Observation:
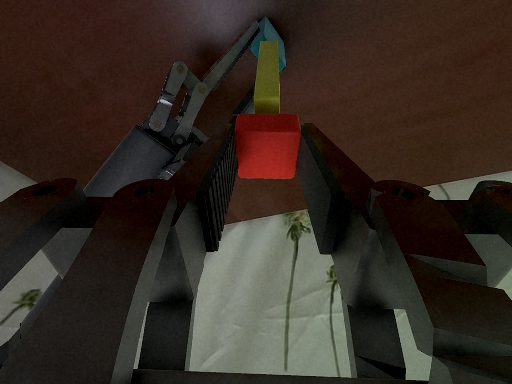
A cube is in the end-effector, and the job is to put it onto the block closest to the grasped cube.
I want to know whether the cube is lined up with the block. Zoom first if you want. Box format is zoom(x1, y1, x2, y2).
zoom(230, 70, 340, 180)
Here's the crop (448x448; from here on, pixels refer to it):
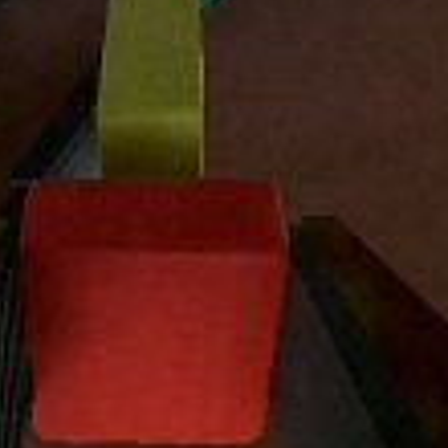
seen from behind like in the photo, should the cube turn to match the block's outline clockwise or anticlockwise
anticlockwise
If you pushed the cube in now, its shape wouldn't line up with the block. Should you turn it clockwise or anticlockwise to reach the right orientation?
Turn it anticlockwise.
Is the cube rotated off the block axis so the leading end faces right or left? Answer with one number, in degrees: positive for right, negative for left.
-1
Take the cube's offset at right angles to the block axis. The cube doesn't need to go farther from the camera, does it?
No, it doesn't.
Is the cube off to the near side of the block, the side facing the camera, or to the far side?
far
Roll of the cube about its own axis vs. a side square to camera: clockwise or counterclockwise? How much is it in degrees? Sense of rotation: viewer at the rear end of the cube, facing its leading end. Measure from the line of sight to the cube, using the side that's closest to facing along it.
Clockwise, 2 degrees
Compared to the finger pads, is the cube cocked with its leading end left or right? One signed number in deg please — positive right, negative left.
0
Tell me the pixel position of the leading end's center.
[150, 280]
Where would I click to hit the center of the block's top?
[150, 217]
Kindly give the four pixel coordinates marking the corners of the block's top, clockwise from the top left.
[94, 115], [205, 113], [197, 302], [104, 303]
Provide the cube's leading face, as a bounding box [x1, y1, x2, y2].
[26, 174, 282, 368]
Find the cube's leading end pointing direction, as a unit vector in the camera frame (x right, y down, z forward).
[0.03, -0.77, 0.64]
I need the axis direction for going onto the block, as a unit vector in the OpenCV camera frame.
[0.04, -0.77, 0.64]
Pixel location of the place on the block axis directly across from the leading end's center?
[149, 258]
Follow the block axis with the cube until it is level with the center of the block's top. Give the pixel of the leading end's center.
[150, 239]
